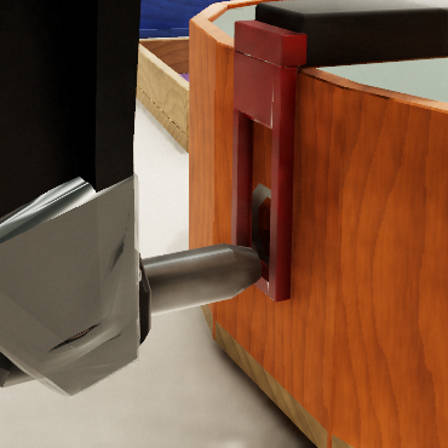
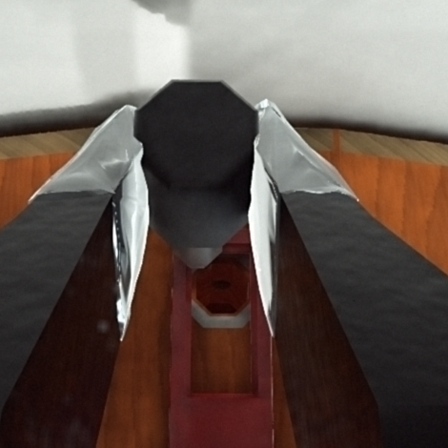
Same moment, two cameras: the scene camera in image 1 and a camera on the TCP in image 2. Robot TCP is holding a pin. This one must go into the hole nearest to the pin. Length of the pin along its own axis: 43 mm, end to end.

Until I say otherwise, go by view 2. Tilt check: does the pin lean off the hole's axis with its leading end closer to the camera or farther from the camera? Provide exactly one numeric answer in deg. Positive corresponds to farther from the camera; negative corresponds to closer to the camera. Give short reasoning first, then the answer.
If it were straight, the pin would be seen about 24° from end-on
It's seen about 23° from end-on
Its rear end leans 24 - 23 = 1° closer to the camera, so its leading end points farther from the camera
Answer: 1

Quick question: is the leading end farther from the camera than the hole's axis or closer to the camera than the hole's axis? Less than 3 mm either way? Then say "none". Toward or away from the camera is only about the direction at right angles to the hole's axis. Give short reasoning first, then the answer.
View 2: leading end at (197, 253), hole at (221, 318)
View 1: leading end at (254, 264), hole at (253, 194)
Let g be the gap along the axis, d the offset away from view 2's camera, and s the offset to the right in view 2
s ≈ -4.4 mm
In view 2 it looks 10.1 mm out along the axis: 0.35 g + 0.93 d + 0.03 s = 10.1
In view 1 it looks 1.7 mm out along the axis: 0.89 g + 0.19 d + 0.42 s = 1.7
Solving: g = 1.8 mm, d = 10.3 mm
Answer: farther

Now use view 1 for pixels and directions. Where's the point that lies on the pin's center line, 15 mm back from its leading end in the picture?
(169, 282)

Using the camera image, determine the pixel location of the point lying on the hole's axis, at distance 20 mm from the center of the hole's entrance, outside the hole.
(139, 214)

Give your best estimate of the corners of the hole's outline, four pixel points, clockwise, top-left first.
(239, 114), (270, 129), (267, 275), (238, 252)

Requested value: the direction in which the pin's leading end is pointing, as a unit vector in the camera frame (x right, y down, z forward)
[0.87, -0.07, 0.49]

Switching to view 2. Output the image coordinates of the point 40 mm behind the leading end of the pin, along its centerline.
(196, 138)

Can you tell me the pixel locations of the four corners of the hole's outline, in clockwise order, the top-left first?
(191, 247), (252, 248), (254, 393), (188, 394)

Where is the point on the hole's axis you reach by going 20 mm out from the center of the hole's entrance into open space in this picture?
(224, 269)

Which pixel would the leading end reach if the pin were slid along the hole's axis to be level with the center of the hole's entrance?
(197, 258)

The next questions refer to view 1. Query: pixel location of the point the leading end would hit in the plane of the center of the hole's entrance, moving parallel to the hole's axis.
(264, 262)
